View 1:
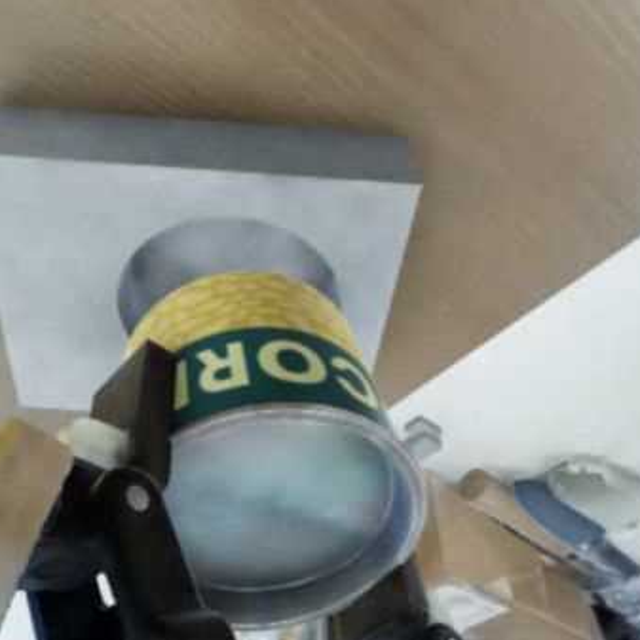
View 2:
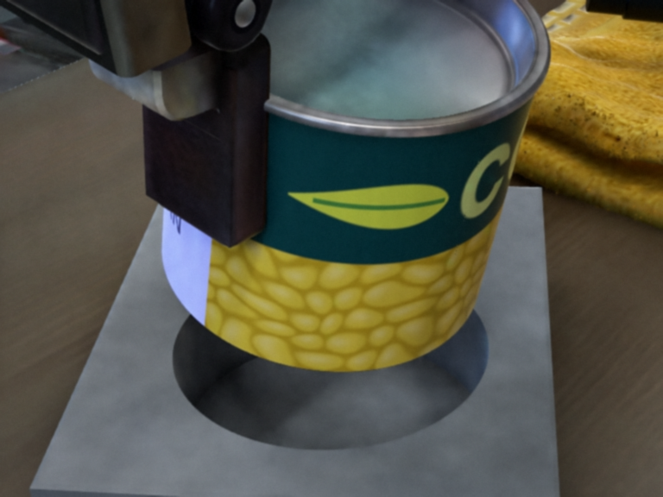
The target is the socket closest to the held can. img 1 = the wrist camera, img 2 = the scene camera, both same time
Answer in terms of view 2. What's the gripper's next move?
Tilt the held can's tail end 9° left and 9° away from the camera, pivoting on its leading end. Shift the held can 4.5 mm away from the camera. Then push it straight in.
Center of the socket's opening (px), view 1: (228, 310)
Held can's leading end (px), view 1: (241, 372)
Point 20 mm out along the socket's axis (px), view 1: (225, 357)
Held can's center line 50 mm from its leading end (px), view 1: (265, 511)
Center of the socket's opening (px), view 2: (330, 344)
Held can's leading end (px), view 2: (322, 256)
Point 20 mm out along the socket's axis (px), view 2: (326, 266)
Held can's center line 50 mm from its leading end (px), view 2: (357, 44)
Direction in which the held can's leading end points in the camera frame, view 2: [-0.13, 0.75, 0.65]
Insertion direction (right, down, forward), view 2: [0.04, 0.84, 0.53]
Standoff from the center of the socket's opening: 25.3 mm
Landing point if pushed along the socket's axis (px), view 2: (327, 357)
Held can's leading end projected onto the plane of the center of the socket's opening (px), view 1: (244, 312)
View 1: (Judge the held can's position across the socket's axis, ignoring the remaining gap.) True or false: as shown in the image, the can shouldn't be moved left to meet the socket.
False
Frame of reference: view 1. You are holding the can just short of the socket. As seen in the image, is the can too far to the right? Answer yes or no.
Yes
